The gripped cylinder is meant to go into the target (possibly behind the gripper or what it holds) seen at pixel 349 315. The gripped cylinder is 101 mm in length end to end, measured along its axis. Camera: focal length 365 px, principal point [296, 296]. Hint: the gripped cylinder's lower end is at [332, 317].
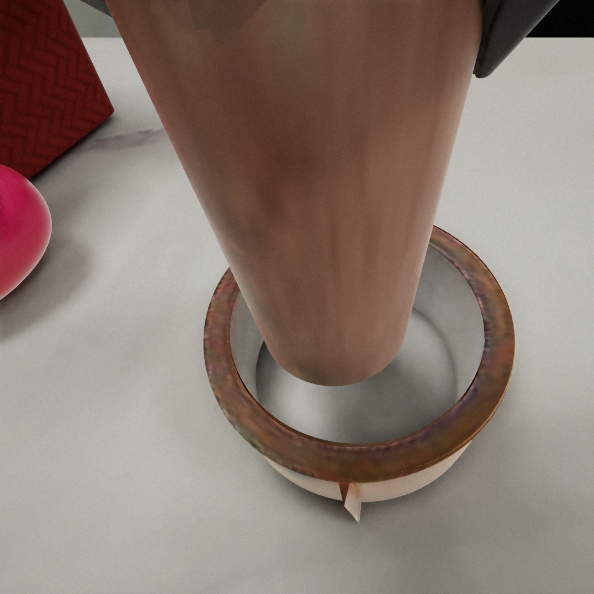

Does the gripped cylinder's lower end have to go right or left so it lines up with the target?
Right
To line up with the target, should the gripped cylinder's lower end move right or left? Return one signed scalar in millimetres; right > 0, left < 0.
5.0
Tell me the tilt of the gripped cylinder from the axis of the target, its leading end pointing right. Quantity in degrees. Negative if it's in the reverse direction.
0
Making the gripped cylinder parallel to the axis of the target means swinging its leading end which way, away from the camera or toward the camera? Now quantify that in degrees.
1° toward
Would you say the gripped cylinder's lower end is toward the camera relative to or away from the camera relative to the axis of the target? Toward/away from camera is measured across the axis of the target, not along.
Toward
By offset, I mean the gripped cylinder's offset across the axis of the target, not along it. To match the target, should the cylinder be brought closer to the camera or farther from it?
Farther
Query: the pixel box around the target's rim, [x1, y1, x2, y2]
[230, 225, 484, 447]
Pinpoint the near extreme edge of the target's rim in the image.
[359, 448]
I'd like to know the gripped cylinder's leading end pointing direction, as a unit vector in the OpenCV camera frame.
[0.14, 0.55, 0.83]
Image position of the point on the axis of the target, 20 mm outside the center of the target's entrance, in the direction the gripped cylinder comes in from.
[348, 276]
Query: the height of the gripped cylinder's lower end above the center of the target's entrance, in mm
3.2
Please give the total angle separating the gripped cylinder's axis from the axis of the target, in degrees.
1
